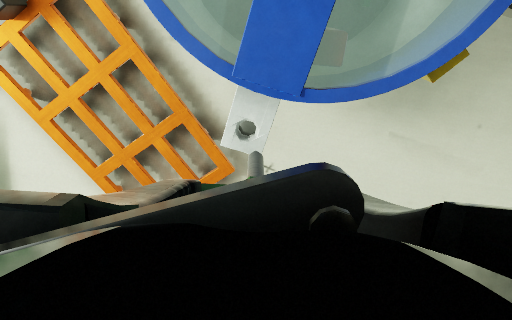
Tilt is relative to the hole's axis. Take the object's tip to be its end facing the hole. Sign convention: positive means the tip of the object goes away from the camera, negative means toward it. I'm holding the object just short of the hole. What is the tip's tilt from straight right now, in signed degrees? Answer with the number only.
-5
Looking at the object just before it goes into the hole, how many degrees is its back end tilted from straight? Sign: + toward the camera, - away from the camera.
-5°
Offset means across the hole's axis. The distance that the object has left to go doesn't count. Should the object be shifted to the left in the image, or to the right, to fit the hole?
It should be shifted to the left.
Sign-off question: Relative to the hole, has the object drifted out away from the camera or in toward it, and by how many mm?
Out away from the camera, 6.5 mm
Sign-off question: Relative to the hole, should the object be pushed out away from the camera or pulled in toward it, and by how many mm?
In toward the camera, 6.5 mm
